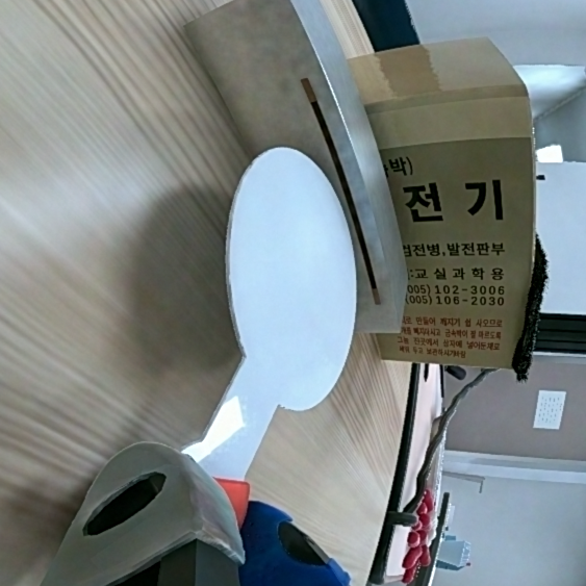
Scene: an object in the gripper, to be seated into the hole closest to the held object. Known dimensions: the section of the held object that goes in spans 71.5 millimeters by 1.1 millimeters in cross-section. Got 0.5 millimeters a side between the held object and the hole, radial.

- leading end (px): (340, 207)
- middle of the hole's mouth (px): (350, 203)
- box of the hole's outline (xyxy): [311, 102, 375, 288]
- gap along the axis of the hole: 2.7 mm
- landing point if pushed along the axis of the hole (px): (341, 204)
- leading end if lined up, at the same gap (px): (349, 207)
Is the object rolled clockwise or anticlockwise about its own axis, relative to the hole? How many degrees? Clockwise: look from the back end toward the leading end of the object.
anticlockwise, 1 degree
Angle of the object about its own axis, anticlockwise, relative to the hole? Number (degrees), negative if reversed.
1
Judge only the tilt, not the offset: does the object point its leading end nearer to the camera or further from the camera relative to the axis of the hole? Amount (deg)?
nearer, 6 degrees
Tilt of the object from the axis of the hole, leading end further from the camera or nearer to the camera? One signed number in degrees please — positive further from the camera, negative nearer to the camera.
-6
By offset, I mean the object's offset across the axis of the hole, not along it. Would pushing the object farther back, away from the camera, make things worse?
Yes
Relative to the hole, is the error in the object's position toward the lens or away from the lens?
Away from the lens
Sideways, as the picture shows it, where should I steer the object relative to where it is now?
Further right
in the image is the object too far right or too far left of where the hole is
too far left
